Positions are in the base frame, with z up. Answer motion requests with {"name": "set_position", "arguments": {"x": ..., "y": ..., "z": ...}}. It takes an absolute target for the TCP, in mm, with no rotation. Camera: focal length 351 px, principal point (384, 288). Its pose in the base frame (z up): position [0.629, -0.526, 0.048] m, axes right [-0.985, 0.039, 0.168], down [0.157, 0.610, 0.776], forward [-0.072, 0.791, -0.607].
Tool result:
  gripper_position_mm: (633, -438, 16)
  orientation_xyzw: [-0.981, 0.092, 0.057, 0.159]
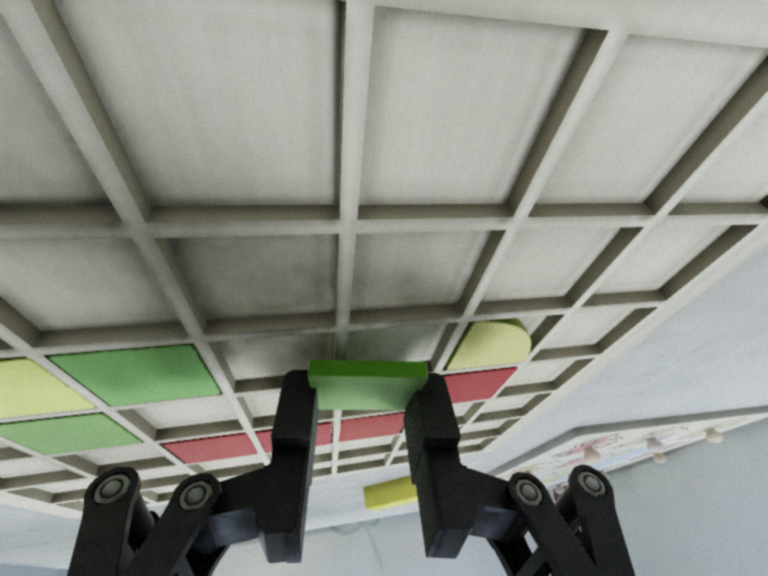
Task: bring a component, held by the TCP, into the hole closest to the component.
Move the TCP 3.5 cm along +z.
{"name": "set_position", "arguments": {"x": 633, "y": -438, "z": 51}}

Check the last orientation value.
[-0.981, 0.092, 0.057, 0.159]

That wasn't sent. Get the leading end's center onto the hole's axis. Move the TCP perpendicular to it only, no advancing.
{"name": "set_position", "arguments": {"x": 624, "y": -437, "z": 16}}
